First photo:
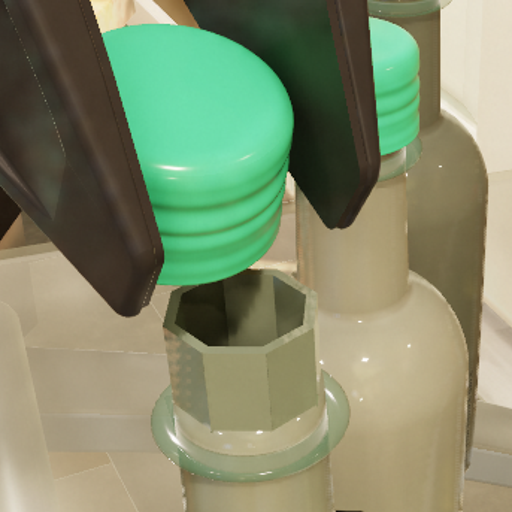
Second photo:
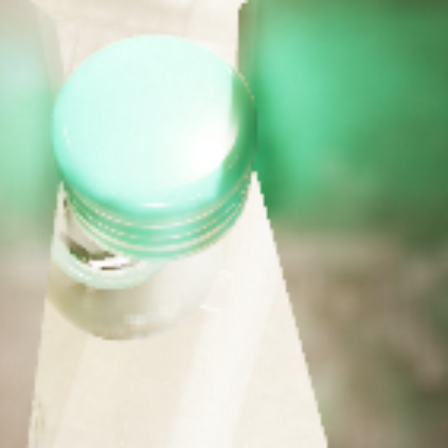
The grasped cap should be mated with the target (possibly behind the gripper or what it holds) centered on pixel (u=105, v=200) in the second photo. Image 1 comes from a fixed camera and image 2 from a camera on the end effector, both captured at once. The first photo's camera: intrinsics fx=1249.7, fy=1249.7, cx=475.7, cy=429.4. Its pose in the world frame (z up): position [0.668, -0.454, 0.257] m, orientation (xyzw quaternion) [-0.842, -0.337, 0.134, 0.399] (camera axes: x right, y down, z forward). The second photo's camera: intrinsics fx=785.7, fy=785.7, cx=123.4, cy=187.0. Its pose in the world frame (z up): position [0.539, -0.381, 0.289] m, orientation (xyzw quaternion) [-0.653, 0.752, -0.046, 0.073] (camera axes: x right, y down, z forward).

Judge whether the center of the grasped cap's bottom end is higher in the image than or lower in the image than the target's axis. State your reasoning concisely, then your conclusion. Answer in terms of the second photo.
Bottom at (156, 176), target at (105, 200)
Gap along the axis ≈ 18.4 mm
Pushed straight on, it lands at (157, 196)
Its miss has a component of 3.9 px up in the image
Scale that way ≈ 6.15 px/mm
Offset = 3.9 / 6.15 = 0.6 mm
=> Higher
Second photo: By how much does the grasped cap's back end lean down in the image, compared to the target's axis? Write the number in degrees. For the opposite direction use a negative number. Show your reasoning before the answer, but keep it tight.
Bottom at (156, 176)
10 mm back along its center line: (154, 140)
If it were straight, that would be at (156, 161)
The difference has a component of 22.0 px up in the image
At about 7.79 px/mm, that's 22.0 / 7.79 = 2.8 mm
Its back end leans asin(2.8 / 10) = 16° that way, so its bottom points down in the image
=> -16
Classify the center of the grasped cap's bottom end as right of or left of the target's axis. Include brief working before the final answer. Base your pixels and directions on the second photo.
Bottom at (156, 176), target at (105, 200)
Gap along the axis ≈ 18.4 mm
Pushed straight on, it lands at (157, 196)
Its miss has a component of 52.2 px right
Scale that way ≈ 6.21 px/mm
Offset = 52.2 / 6.21 = 8.4 mm
=> Right
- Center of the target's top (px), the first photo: (241, 309)
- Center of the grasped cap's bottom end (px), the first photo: (169, 204)
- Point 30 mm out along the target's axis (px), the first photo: (221, 89)
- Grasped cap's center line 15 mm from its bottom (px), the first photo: (175, 101)
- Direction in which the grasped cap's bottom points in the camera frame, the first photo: [-0.23, 0.59, 0.77]
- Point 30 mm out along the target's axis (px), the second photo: (87, 164)
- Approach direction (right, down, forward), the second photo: [0.05, 0.17, 0.99]
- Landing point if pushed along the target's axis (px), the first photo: (185, 334)
